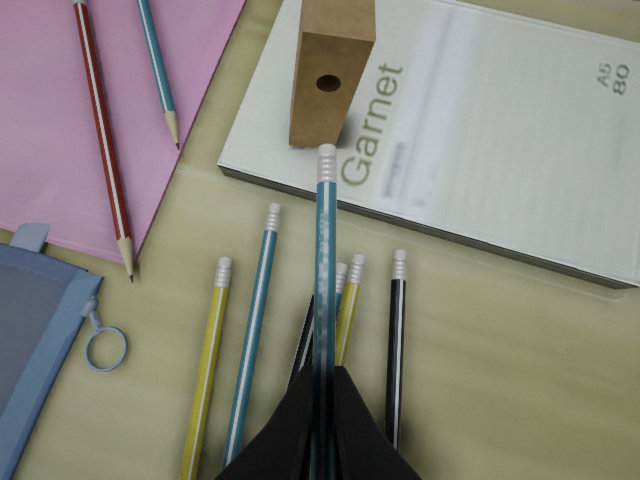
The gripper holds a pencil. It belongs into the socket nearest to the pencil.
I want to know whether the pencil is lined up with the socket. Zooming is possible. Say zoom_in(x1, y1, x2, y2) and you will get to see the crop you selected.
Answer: zoom_in(230, 30, 420, 220)
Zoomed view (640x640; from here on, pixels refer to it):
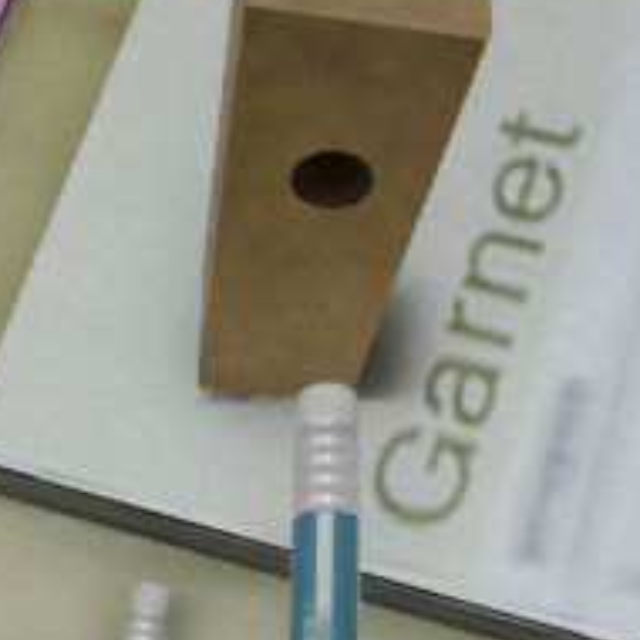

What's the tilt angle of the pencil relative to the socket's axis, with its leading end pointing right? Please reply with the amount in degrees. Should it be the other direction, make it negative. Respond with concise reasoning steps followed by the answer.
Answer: Leading end at [328, 394]
20 mm back along its center line: [325, 565]
If it were straight, that would be at [325, 565]
The difference has a component of 0.5 px left
At about 9.49 px/mm, that's 0.5 / 9.49 = 0.1 mm
Its tail end leans asin(0.1 / 20) = 0° that way
Final answer: 0

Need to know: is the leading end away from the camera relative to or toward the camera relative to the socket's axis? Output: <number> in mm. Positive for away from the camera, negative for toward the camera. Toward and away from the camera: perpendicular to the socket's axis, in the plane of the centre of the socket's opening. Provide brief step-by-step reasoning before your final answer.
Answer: Leading end at [328, 394], socket at [332, 180]
Gap along the axis ≈ 21.8 mm
Pushed straight in, it lands at [330, 220]
Its miss has a component of 40.0 px away from the camera
Scale that way ≈ 6.06 px/mm
Offset = 40.0 / 6.06 = 6.6 mm
Final answer: 6.6
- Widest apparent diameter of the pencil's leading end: 61 px
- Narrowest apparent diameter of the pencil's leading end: 31 px
